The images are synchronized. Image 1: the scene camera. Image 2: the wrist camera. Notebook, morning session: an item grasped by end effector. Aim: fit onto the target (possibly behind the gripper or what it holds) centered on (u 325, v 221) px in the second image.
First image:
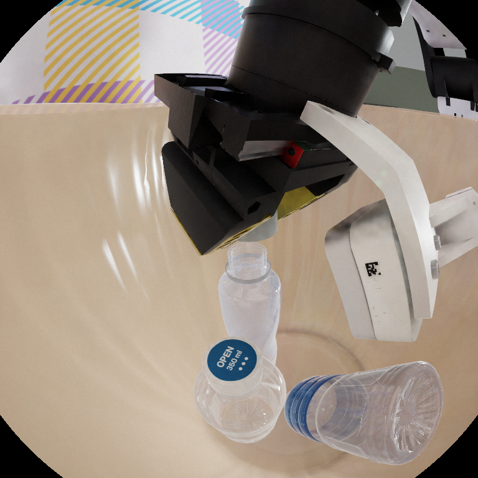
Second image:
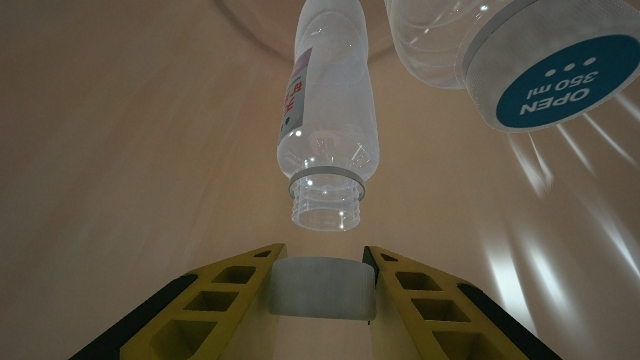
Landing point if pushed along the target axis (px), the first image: [252, 253]
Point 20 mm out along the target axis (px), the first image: [245, 225]
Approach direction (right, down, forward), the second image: [0.04, -0.85, 0.53]
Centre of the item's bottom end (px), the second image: [323, 268]
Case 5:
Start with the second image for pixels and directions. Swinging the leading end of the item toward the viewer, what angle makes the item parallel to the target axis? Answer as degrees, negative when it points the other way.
0
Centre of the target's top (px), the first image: [247, 250]
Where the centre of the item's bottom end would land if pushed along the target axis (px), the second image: [324, 216]
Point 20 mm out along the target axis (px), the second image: [323, 273]
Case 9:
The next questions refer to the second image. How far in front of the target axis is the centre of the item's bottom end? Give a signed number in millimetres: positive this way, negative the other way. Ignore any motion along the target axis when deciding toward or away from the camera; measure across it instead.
5.3
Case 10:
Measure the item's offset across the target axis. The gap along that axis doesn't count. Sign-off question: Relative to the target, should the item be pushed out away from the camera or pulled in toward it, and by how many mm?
Out away from the camera, 5.3 mm
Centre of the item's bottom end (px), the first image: [250, 228]
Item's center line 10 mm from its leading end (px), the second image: [321, 300]
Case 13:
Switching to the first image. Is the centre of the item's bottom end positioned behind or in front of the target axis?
In front
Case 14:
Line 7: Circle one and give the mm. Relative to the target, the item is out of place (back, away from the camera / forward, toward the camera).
Forward, toward the camera, 4.0 mm
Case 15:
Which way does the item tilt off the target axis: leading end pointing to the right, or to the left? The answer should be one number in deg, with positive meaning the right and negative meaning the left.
-1
